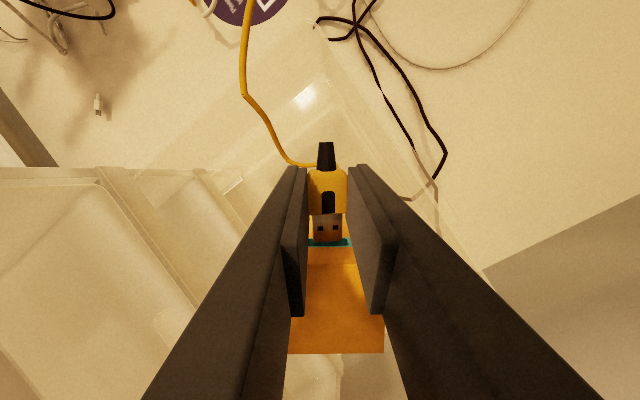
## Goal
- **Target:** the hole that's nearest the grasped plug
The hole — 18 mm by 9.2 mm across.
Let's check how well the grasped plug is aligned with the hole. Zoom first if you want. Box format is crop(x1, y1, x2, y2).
crop(220, 110, 410, 300)
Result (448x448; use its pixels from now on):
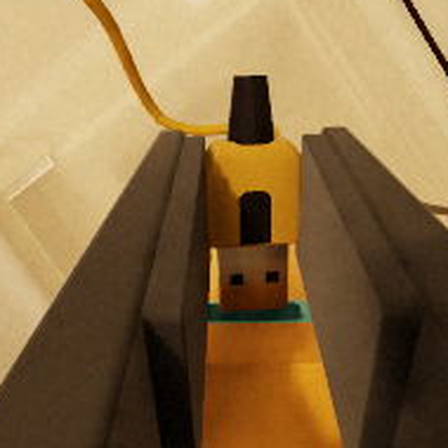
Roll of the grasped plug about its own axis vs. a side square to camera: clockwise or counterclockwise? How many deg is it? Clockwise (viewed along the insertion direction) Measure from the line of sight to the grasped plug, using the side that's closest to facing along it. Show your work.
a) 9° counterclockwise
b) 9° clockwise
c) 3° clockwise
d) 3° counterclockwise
Across its leading end, its midline runs from (219, 306) to (285, 301)
Square to the camera, that would run from (219, 304) to (286, 304)
So it's rolled about 9° counterclockwise
Final answer: a
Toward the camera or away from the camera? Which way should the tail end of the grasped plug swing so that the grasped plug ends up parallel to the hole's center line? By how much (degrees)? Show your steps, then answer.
If it were straight, the grasped plug would be seen about 70° from end-on
It's seen about 60° from end-on
Its tail end leans 70 - 60 = 10° toward the camera, so its leading end points away from the camera
Final answer: away, 10°
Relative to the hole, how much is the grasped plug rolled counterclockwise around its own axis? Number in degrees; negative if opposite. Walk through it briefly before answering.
Across its leading end, its midline runs from (219, 306) to (285, 301)
Matched to the hole, that would run from (219, 304) to (286, 303)
So it's rolled about 7° counterclockwise
Final answer: 7
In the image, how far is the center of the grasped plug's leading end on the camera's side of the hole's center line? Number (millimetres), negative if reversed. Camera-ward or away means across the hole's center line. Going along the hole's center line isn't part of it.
3.4
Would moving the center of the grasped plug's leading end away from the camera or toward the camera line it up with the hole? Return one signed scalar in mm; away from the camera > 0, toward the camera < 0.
3.4
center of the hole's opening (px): (253, 311)
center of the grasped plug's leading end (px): (252, 304)
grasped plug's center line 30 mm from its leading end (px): (250, 135)
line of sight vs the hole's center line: 69°
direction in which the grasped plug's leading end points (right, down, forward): [0.02, 0.95, 0.31]
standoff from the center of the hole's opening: 2.6 mm
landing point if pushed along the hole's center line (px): (252, 318)
